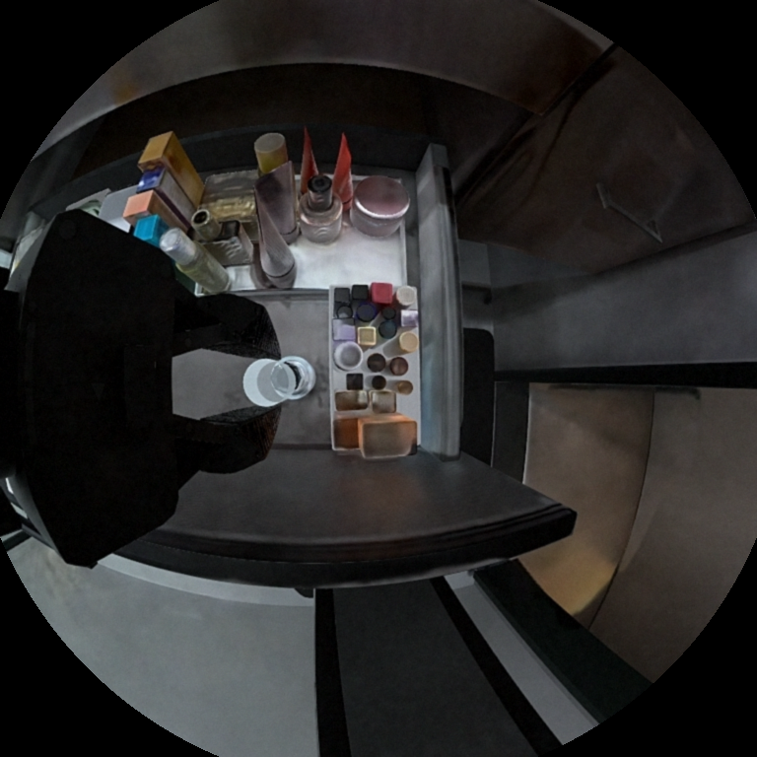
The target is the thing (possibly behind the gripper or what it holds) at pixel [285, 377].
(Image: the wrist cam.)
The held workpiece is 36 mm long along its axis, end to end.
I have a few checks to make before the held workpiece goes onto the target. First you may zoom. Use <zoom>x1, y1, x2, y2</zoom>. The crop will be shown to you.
<zoom>230, 330, 330, 430</zoom>
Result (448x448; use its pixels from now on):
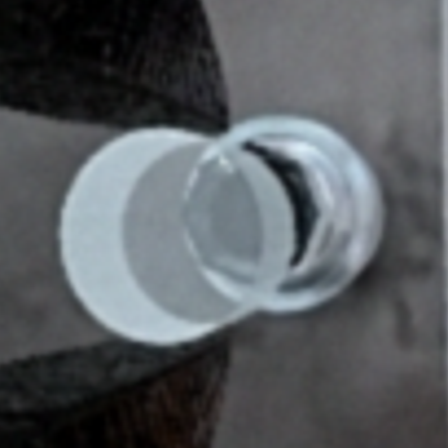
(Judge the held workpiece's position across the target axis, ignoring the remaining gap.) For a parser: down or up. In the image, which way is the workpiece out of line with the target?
down
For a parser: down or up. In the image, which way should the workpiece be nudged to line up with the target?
up
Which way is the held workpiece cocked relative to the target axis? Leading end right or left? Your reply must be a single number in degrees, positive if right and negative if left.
1
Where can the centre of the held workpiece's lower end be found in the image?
[207, 232]
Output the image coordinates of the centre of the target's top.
[249, 214]
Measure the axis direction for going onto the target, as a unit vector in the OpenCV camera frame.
[-0.17, -0.01, 0.99]
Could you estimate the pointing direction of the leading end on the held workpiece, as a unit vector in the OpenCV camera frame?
[-0.16, 0.00, 0.99]
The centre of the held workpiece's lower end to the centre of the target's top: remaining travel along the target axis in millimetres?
Can't tell exactly when looking along the axis: probably 4 to 28 mm. A look from the side would settle it.
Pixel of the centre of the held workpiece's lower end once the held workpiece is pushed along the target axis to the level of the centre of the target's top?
[219, 231]
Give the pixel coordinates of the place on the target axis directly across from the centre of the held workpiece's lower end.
[238, 214]
